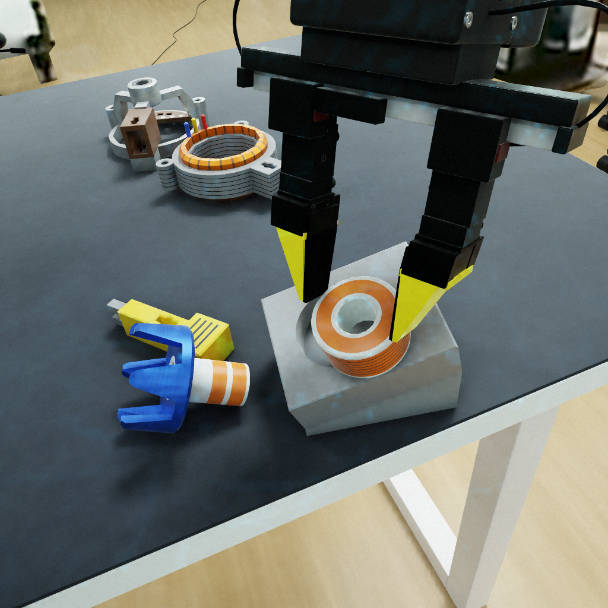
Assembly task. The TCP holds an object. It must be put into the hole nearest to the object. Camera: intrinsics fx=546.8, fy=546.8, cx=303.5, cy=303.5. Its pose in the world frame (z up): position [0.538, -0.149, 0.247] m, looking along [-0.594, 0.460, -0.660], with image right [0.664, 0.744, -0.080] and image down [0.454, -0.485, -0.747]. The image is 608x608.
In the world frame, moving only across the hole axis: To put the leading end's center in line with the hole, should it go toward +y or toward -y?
-y
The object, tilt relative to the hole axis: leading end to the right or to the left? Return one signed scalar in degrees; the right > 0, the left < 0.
0
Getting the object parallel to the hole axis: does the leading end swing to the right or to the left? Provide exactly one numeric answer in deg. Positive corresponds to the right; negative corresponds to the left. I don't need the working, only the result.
0
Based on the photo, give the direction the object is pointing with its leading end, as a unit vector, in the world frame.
[-0.06, 0.35, -0.93]
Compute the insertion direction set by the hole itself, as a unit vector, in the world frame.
[-0.05, 0.34, -0.94]
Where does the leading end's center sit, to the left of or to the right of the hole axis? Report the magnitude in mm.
Right, 9.5 mm
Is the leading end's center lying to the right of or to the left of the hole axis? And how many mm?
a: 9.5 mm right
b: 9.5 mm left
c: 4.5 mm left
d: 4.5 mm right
a
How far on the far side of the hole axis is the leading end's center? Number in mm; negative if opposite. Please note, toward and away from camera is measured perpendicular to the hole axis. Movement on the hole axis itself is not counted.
-14.7
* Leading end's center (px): (366, 337)
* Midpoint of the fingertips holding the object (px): (351, 327)
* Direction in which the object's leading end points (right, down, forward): [0.30, 0.50, 0.81]
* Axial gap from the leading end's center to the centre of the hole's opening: 1.7 mm
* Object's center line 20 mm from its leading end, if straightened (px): (357, 318)
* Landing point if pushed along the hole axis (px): (367, 339)
